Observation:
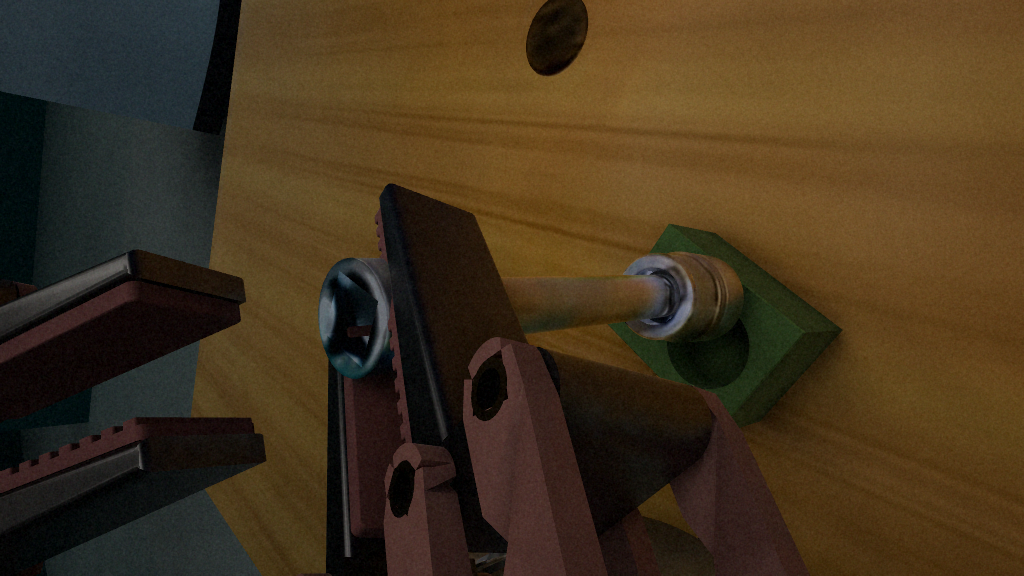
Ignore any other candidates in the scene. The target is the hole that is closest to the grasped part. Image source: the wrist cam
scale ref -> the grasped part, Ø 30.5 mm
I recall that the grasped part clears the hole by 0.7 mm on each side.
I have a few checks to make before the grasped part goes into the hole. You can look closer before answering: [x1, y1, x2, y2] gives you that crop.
[460, 100, 840, 480]
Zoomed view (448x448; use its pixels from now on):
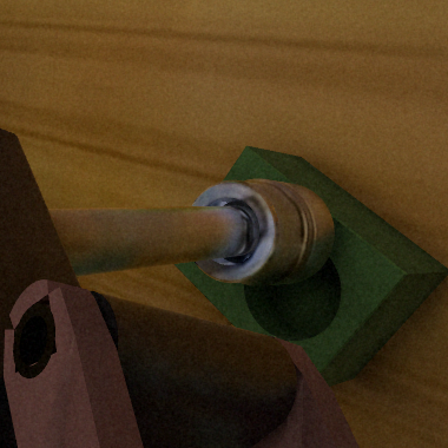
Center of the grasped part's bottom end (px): (285, 233)
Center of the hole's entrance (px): (290, 288)
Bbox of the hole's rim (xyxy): [244, 237, 341, 340]
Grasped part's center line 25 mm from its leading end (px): (247, 232)
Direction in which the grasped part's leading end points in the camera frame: [0.67, 0.03, 0.75]
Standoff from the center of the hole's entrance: 3.8 mm
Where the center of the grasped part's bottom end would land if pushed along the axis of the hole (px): (291, 233)

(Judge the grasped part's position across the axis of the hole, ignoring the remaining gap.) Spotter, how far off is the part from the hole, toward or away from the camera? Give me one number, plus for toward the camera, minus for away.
+1.2 mm

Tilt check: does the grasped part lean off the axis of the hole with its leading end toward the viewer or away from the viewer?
Away

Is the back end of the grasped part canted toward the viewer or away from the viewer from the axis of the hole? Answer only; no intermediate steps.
Toward
